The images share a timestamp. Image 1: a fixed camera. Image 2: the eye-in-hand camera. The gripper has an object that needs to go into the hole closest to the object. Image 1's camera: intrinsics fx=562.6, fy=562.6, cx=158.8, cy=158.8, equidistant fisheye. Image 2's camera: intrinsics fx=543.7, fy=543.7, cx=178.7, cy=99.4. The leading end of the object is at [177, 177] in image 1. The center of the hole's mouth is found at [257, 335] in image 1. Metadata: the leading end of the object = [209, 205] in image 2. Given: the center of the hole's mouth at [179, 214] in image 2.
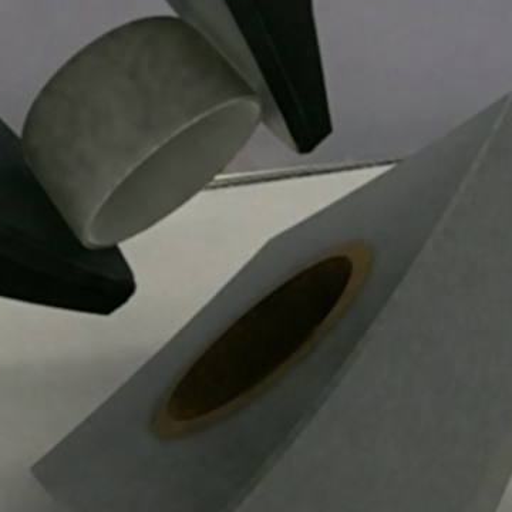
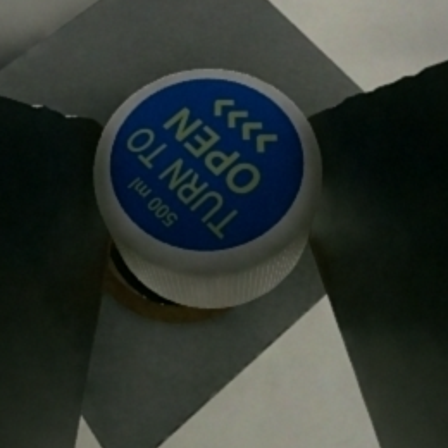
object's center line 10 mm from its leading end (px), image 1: [132, 122]
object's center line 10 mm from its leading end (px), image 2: [207, 176]
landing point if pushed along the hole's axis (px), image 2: [213, 228]
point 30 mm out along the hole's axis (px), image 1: [115, 173]

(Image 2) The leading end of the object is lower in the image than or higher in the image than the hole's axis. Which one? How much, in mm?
2.7 mm lower
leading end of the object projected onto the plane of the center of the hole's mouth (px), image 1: [295, 312]
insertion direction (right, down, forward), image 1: [0.65, 0.75, -0.10]

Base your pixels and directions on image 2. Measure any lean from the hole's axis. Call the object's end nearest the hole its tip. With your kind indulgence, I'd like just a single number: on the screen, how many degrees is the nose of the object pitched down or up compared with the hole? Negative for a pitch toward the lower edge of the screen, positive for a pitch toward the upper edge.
-12.6°

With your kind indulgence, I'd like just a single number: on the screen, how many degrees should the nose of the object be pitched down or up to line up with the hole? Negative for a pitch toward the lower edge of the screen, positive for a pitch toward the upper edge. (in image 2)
+12.6°

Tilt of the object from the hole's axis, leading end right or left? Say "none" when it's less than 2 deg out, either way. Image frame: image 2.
none
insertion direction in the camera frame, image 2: [0.08, 0.37, 0.93]
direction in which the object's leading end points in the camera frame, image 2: [0.08, 0.56, 0.82]

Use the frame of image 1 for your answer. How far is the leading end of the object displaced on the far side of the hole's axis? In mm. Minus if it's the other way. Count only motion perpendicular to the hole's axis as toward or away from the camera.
-3.9

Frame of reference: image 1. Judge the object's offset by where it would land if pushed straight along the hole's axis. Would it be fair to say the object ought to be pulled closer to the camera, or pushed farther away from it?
pushed
